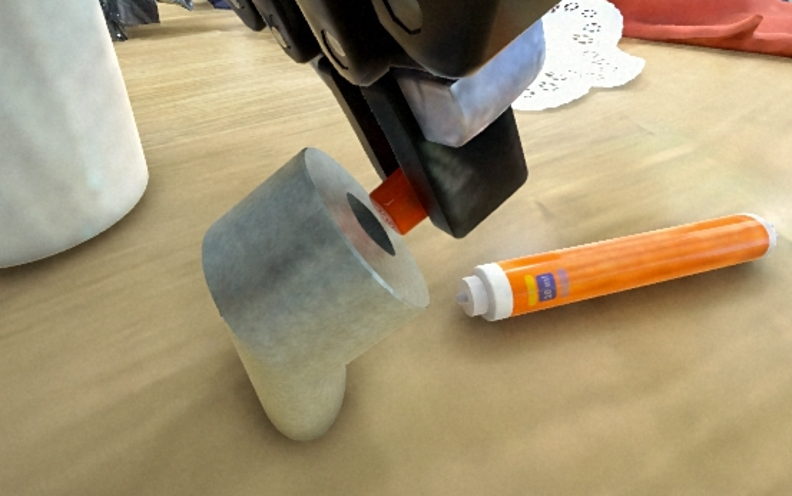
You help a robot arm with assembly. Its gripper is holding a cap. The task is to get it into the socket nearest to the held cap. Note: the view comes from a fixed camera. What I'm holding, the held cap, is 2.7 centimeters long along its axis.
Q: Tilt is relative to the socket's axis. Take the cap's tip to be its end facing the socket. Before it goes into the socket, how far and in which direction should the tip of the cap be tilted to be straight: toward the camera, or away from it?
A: 19° away from the camera
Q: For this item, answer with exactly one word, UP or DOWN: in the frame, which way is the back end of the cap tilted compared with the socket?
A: UP
